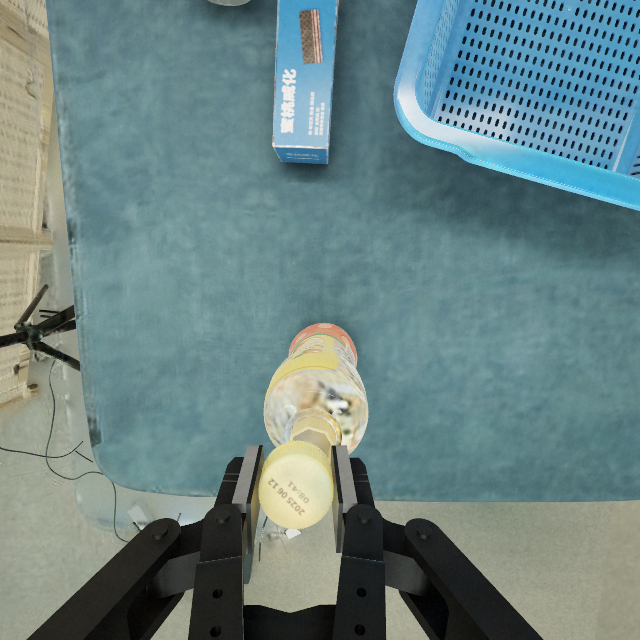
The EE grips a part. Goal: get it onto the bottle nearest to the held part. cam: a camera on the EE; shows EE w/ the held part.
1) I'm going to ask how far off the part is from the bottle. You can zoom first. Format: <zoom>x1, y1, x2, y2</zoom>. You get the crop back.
<zoom>230, 390, 390, 550</zoom>
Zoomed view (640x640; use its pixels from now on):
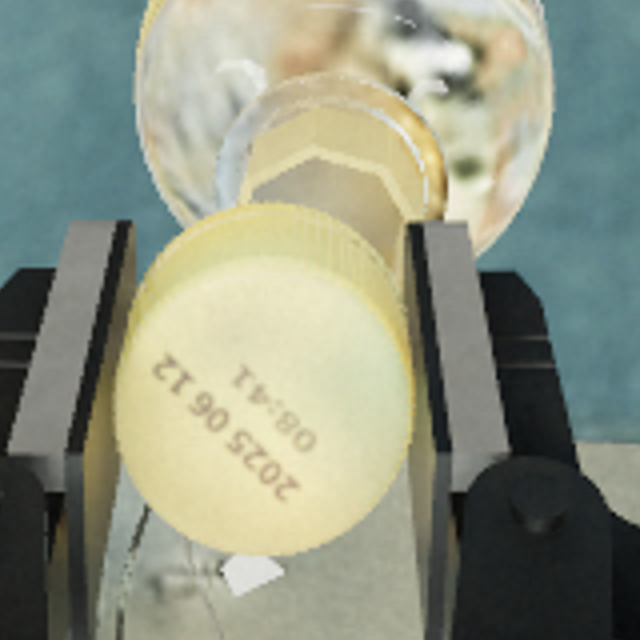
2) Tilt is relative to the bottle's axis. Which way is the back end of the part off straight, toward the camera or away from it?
Toward the camera, by 9°.
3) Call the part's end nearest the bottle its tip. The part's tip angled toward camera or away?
away
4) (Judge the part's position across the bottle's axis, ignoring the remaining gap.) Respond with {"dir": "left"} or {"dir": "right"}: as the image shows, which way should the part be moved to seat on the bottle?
{"dir": "right"}
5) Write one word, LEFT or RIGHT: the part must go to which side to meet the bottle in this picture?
RIGHT
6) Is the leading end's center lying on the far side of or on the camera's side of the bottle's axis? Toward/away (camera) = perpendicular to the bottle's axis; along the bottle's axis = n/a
Camera's side
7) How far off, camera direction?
2 mm too close to the camera.
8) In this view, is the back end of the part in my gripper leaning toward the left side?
No
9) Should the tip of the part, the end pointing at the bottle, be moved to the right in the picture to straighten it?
Yes
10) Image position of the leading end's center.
(268, 341)
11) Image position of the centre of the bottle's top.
(324, 240)
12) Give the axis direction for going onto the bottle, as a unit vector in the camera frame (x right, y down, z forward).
[0.04, -0.15, 0.99]
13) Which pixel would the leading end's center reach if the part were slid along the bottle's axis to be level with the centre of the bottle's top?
(290, 220)
